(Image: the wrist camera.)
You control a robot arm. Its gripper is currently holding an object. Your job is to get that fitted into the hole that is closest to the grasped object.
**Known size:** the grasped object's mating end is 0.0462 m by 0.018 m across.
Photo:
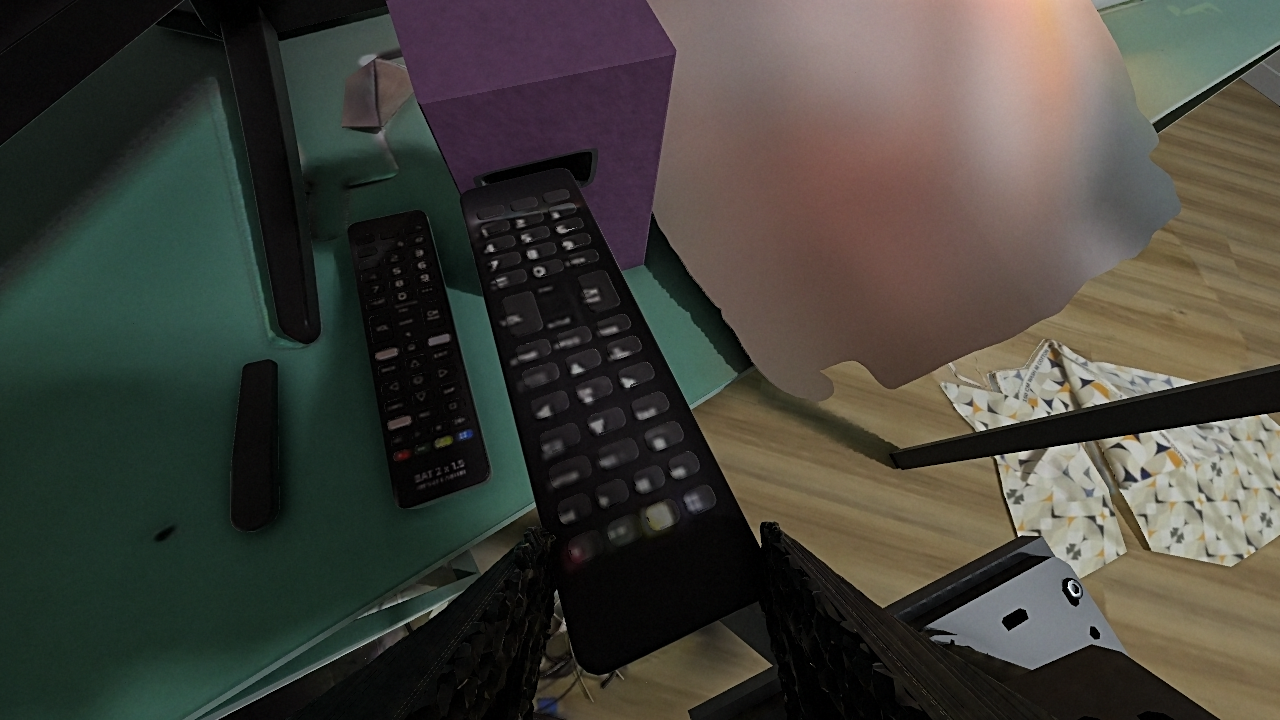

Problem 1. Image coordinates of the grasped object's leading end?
(518, 194)

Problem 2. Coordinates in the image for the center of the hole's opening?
(540, 180)

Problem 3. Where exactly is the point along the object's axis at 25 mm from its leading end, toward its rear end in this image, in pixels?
(532, 231)

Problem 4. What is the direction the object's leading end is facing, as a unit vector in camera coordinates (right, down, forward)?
[-0.37, -0.79, 0.49]

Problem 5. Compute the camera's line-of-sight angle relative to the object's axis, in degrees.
35

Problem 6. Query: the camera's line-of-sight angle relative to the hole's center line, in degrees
47

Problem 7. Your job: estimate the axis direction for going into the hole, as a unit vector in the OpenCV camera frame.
[-0.37, -0.88, 0.29]

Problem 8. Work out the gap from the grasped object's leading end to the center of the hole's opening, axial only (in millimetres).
4

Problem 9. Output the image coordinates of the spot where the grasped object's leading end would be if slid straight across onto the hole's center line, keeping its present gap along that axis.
(543, 186)

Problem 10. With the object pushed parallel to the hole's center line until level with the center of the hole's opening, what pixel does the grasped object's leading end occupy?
(516, 187)

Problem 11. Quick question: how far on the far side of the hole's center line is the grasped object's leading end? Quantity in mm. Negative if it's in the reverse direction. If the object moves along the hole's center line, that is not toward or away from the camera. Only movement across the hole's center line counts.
-1

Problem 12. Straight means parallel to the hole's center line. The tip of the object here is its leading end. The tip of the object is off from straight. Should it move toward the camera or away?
toward

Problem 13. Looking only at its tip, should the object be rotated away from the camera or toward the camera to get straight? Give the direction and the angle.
Toward the camera, 12°
